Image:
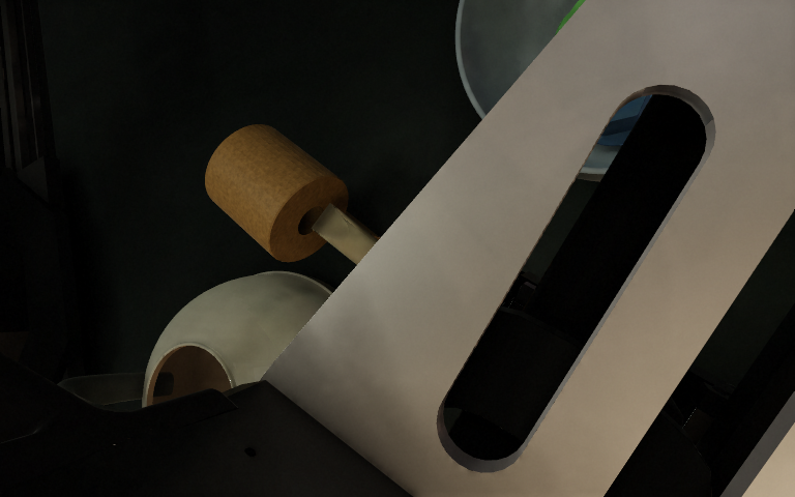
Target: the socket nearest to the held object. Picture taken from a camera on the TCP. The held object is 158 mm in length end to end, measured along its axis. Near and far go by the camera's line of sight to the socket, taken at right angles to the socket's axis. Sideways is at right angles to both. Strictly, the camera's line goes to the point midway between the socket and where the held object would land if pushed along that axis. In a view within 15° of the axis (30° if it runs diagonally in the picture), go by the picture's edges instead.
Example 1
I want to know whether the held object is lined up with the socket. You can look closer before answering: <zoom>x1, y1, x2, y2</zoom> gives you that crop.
<zoom>270, 160, 380, 270</zoom>
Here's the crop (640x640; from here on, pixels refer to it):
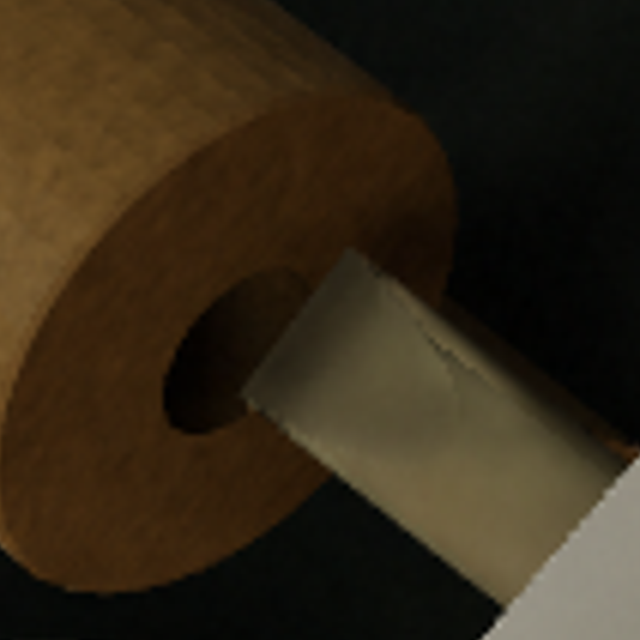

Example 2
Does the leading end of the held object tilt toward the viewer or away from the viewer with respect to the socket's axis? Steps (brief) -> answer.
Leading end at (302, 326)
20 mm back along its center line: (462, 453)
If it were straight, that would be at (493, 483)
The difference has a component of 35.2 px toward the viewer
At about 7.16 px/mm, that's 35.2 / 7.16 = 4.9 mm
Its tail end leans asin(4.9 / 20) = 14° that way, so its leading end points away from the viewer
Answer: Away

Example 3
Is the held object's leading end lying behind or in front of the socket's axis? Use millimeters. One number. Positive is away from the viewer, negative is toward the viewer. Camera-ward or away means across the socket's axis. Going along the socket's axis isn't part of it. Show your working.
Leading end at (302, 326), socket at (238, 352)
Gap along the axis ≈ 1.1 mm
Pushed straight in, it lands at (292, 317)
Its miss has a component of 19.0 px away from the viewer
Scale that way ≈ 7.85 px/mm
Offset = 19.0 / 7.85 = 2.4 mm
Answer: 2.4
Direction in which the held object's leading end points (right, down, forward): [-0.62, -0.46, 0.63]
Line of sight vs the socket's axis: 56°
